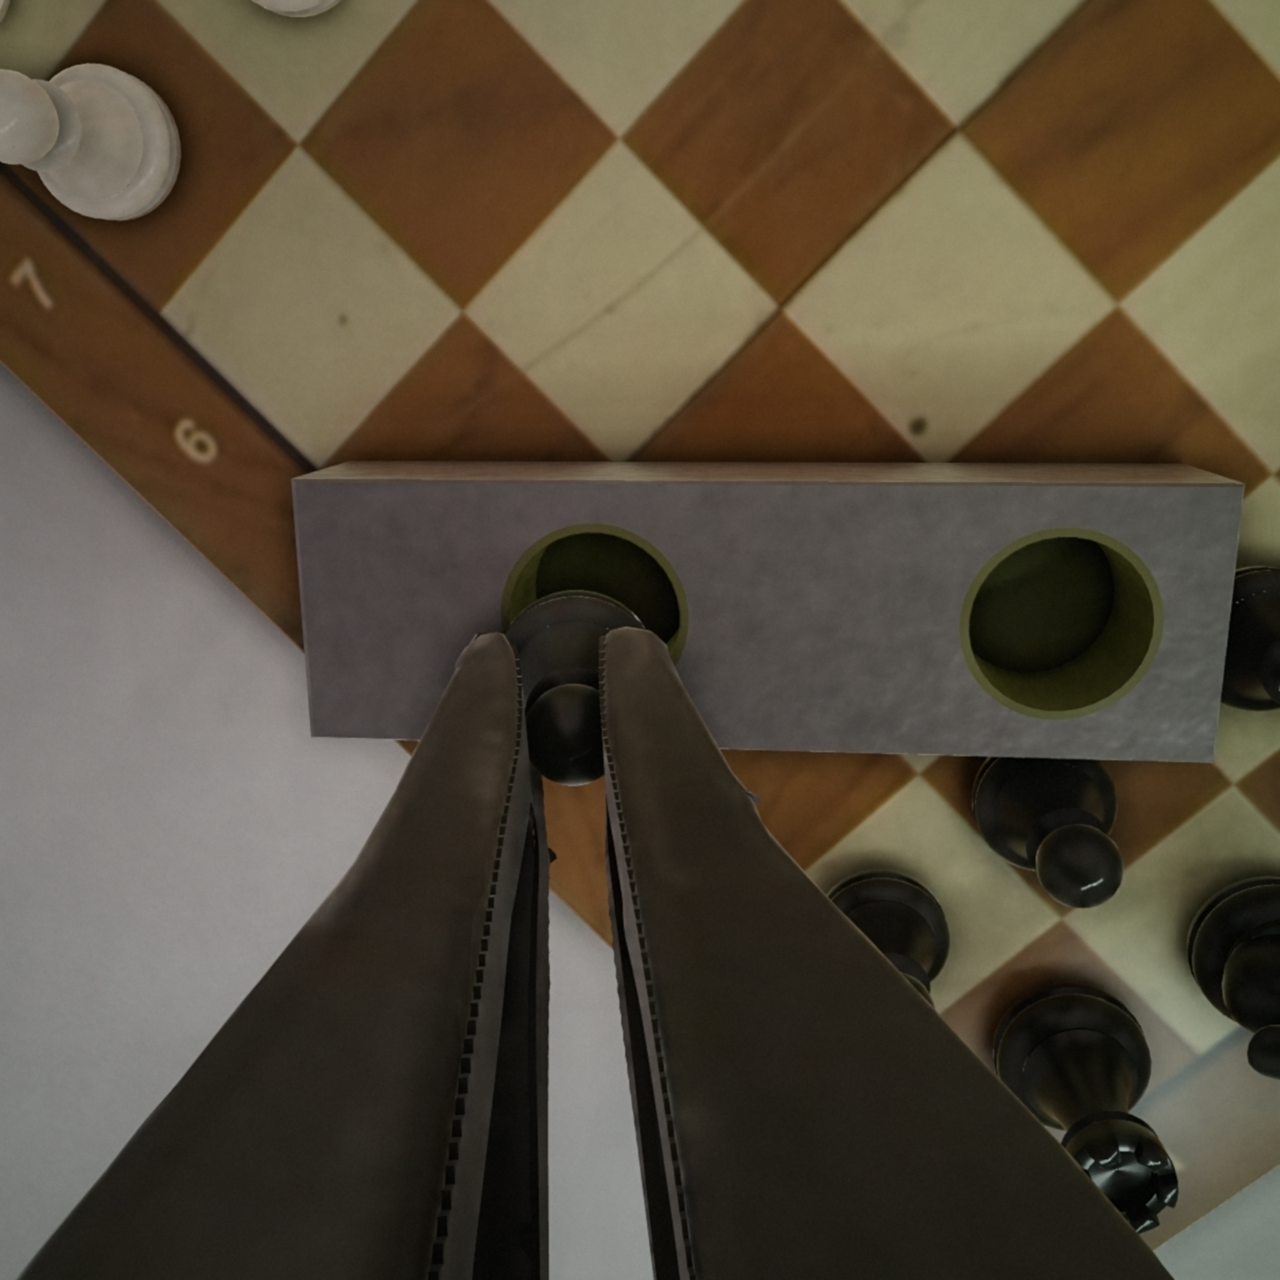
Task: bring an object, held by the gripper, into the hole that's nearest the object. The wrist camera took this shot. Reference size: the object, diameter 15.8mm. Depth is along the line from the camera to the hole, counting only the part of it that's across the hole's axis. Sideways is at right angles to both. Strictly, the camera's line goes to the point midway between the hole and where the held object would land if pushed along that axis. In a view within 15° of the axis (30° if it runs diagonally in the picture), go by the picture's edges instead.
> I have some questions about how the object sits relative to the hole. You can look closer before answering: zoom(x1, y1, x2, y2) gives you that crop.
zoom(340, 420, 780, 860)
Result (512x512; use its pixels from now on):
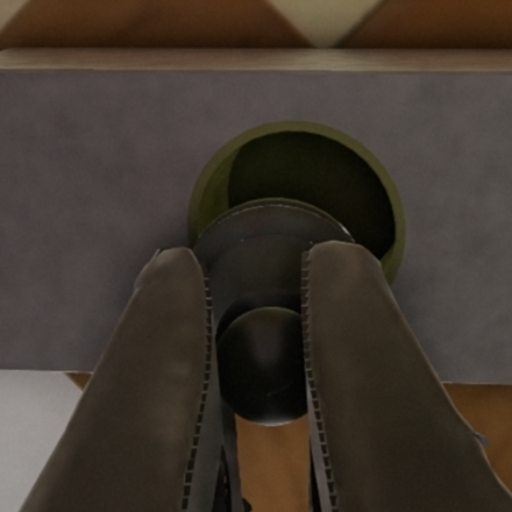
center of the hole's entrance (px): (295, 230)
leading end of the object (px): (275, 286)
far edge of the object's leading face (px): (229, 361)
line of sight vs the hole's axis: 15.4°
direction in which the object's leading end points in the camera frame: [-0.03, -0.27, 0.96]
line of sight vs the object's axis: 17.1°
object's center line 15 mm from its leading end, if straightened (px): (244, 338)
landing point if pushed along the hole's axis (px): (284, 271)
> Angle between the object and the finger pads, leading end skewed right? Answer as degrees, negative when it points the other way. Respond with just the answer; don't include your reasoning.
0.8
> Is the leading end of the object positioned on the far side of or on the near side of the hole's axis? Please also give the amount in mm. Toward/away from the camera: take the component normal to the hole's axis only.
4 mm to the far side
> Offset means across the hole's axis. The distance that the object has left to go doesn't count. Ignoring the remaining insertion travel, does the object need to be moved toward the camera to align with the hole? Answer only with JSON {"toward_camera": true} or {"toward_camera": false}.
{"toward_camera": true}
